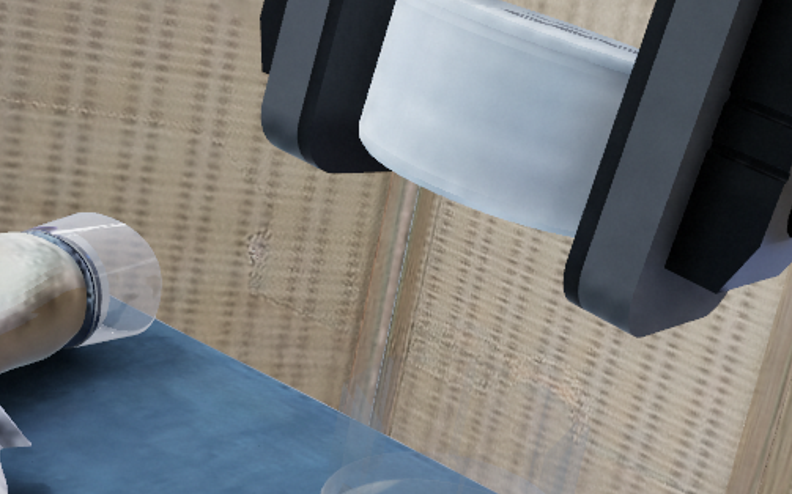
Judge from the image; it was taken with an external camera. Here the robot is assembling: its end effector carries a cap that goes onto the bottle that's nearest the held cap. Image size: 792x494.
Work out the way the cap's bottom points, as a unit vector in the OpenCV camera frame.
[-0.33, 0.92, 0.20]

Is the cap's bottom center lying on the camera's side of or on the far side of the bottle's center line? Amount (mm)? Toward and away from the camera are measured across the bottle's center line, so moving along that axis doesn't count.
Camera's side, 0.2 mm

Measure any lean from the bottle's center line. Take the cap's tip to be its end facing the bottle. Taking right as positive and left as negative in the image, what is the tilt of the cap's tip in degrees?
-7°

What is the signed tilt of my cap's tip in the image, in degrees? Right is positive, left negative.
-7°

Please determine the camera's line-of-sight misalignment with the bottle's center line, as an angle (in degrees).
66°

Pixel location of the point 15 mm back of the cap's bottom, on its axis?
[559, 39]

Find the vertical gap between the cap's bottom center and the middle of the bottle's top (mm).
23.1 mm

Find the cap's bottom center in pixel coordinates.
[509, 187]

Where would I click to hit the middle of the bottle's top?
[468, 403]

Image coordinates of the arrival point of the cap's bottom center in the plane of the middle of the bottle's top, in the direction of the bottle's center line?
[465, 404]

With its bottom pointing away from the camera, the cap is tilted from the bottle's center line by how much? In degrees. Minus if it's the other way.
-1

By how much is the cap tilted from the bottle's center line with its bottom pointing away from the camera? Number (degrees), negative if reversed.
-1
